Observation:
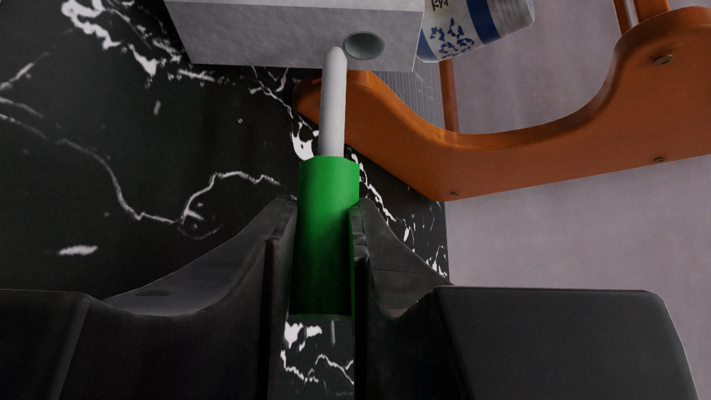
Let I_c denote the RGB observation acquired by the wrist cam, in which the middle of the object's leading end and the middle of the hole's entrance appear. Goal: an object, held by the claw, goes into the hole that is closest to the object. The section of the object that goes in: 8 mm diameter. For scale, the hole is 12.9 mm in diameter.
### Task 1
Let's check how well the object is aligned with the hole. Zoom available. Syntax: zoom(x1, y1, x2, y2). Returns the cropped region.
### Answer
zoom(260, 0, 410, 150)
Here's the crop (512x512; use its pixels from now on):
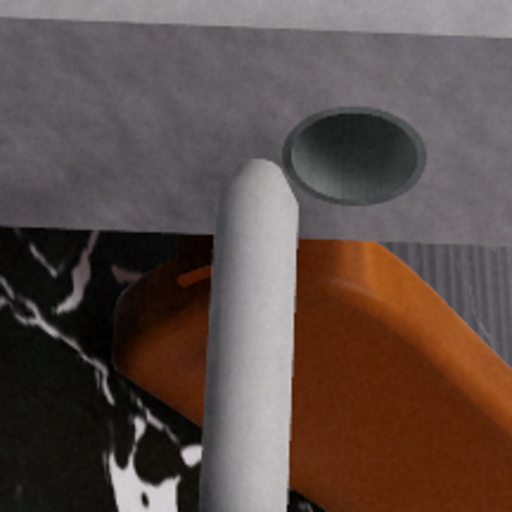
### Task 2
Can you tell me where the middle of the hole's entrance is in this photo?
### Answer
(354, 158)
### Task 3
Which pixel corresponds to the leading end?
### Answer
(258, 171)
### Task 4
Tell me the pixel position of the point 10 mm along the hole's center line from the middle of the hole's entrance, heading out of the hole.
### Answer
(351, 237)
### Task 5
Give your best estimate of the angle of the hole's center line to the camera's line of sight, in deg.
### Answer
49
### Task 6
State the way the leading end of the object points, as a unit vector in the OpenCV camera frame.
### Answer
[0.03, -0.95, 0.33]
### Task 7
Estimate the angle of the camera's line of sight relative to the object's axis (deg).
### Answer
54
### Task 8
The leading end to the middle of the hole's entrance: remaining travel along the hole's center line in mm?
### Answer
6.5 mm
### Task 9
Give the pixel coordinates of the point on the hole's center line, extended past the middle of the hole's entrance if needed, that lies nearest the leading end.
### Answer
(352, 208)
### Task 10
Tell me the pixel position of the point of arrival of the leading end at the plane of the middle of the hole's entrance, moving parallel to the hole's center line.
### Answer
(261, 120)
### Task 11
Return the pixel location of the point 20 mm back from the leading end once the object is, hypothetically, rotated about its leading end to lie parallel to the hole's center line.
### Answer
(247, 341)
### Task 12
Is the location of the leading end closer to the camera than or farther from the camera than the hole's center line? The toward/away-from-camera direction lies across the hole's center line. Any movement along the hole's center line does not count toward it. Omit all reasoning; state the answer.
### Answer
Closer
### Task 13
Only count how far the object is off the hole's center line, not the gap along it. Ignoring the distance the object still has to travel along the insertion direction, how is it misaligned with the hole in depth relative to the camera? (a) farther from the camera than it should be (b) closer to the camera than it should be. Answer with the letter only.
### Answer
b
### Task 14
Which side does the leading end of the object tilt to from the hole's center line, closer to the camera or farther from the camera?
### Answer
Closer
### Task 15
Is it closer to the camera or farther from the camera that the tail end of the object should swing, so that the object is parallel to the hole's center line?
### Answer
Closer
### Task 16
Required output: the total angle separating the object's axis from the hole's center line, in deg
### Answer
5
